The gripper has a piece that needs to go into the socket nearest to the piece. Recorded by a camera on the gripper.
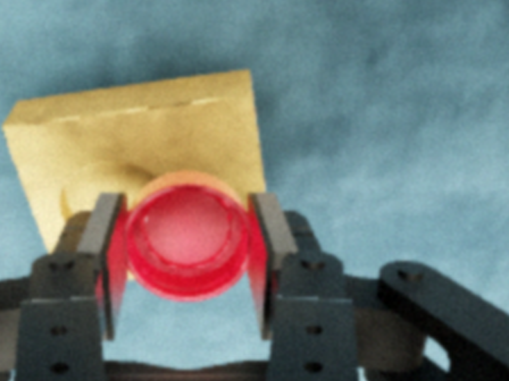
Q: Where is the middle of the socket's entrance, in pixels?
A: (116, 210)
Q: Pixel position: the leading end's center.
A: (187, 225)
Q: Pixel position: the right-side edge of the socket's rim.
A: (174, 221)
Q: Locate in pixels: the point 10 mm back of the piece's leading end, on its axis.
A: (187, 242)
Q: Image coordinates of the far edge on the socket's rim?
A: (110, 253)
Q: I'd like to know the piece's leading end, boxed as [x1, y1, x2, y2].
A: [126, 169, 246, 277]
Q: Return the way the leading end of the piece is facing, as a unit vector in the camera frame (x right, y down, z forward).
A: [-0.04, -0.27, 0.96]
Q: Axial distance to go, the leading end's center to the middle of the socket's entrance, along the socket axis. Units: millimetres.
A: 19.1 mm
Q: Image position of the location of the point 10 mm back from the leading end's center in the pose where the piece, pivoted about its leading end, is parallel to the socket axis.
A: (184, 250)
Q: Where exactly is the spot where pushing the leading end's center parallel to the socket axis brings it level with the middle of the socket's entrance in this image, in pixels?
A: (191, 184)
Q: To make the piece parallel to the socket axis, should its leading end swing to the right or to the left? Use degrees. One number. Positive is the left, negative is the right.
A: -2
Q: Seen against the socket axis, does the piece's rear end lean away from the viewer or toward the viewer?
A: toward
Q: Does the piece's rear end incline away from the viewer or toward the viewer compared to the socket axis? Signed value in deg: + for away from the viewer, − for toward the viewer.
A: -14
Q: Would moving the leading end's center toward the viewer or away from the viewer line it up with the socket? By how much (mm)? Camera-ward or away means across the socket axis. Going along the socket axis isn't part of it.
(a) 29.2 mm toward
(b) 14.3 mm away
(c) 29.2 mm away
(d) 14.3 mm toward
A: b
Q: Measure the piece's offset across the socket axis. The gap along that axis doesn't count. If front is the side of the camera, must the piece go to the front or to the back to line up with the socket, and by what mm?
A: To the back, 14.3 mm.
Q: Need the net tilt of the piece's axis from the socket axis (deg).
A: 14
